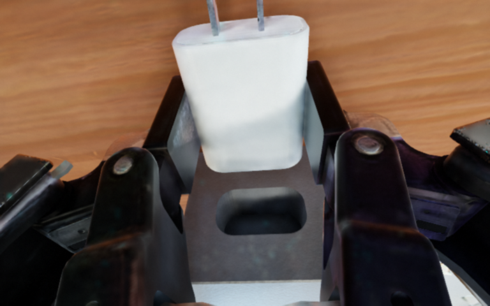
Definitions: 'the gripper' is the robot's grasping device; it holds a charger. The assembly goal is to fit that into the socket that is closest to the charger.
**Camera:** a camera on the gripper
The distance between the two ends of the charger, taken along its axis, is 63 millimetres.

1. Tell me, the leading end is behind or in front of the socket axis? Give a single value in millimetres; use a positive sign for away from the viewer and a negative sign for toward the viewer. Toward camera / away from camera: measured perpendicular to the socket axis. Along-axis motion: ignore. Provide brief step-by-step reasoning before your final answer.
Leading end at (253, 151), socket at (260, 209)
Gap along the axis ≈ 24.8 mm
Pushed straight in, it lands at (257, 189)
Its miss has a component of 19.9 px away from the viewer
Scale that way ≈ 1.76 px/mm
Offset = 19.9 / 1.76 = 11.3 mm
=> 11.3

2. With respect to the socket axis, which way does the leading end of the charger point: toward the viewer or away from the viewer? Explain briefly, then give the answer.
Leading end at (253, 151)
50 mm back along its center line: (238, 18)
If it were straight, that would be at (239, 20)
The difference has a component of 1.6 px away from the viewer
At about 1.01 px/mm, that's 1.6 / 1.01 = 1.6 mm
Its rear end leans asin(1.6 / 50) = 2° that way, so its leading end points toward the viewer
=> toward

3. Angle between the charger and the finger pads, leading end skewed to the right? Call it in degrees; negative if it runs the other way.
0

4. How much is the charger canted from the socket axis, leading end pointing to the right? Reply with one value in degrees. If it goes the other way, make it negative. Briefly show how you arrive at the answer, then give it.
Leading end at (253, 151)
50 mm back along its center line: (238, 18)
If it were straight, that would be at (239, 20)
The difference has a component of 1.7 px to the left
At about 3.56 px/mm, that's 1.7 / 3.56 = 0.5 mm
Its rear end leans asin(0.5 / 50) = 1° that way, so its leading end points to the right
=> 1
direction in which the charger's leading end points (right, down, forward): [0.11, 0.75, 0.65]
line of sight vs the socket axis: 34°
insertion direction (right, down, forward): [0.10, 0.73, 0.68]
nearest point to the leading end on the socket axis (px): (256, 171)
